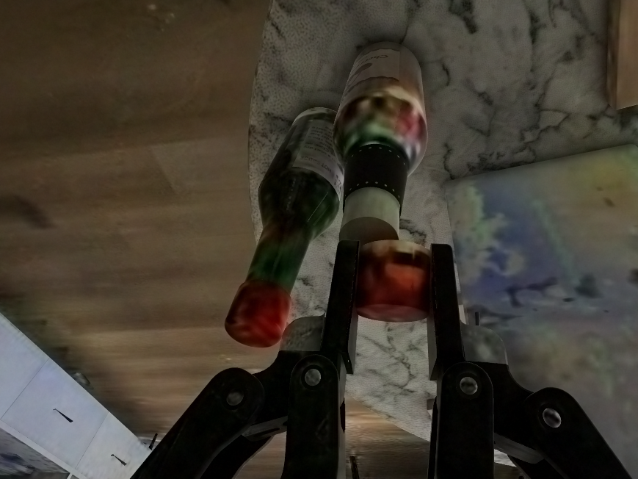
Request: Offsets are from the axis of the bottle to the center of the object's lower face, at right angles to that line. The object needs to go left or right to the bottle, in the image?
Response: Left
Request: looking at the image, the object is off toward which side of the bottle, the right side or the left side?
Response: the right side
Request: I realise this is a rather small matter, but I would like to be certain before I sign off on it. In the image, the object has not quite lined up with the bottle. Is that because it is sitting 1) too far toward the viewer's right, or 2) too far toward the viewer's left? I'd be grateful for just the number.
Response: 1
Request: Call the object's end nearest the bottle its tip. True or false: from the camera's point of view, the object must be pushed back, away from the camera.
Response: True
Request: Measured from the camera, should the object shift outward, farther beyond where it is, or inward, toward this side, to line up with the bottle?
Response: Outward
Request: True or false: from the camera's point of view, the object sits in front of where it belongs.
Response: True
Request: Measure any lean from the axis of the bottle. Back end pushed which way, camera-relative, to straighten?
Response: Toward the camera.
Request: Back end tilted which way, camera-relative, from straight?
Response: Away from the camera.
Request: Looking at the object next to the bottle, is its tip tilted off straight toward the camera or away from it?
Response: Its tip is tilted off toward the camera.
